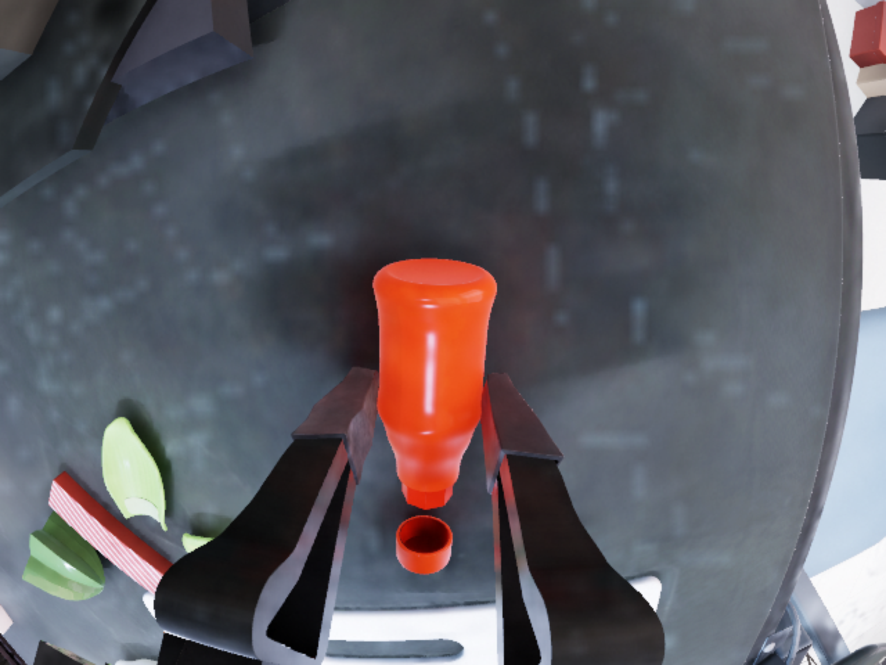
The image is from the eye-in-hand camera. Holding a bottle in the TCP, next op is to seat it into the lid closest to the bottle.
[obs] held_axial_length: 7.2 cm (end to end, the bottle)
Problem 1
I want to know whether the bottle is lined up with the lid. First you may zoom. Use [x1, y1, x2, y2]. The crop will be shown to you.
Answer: [270, 260, 610, 600]
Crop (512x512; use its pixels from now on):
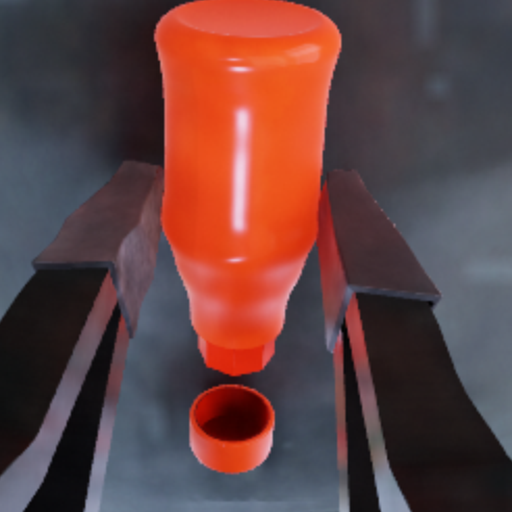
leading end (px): (236, 350)
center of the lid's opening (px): (232, 413)
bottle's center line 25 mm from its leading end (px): (239, 254)
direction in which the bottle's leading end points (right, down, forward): [-0.05, 0.92, 0.39]
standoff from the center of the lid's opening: 26.1 mm
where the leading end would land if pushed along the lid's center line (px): (232, 428)

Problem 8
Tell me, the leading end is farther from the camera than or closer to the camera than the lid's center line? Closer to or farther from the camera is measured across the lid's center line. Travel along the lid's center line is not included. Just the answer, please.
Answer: closer

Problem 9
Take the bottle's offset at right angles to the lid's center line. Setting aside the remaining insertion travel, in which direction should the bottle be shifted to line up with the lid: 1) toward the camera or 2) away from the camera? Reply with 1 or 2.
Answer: 2
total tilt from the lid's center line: 0°
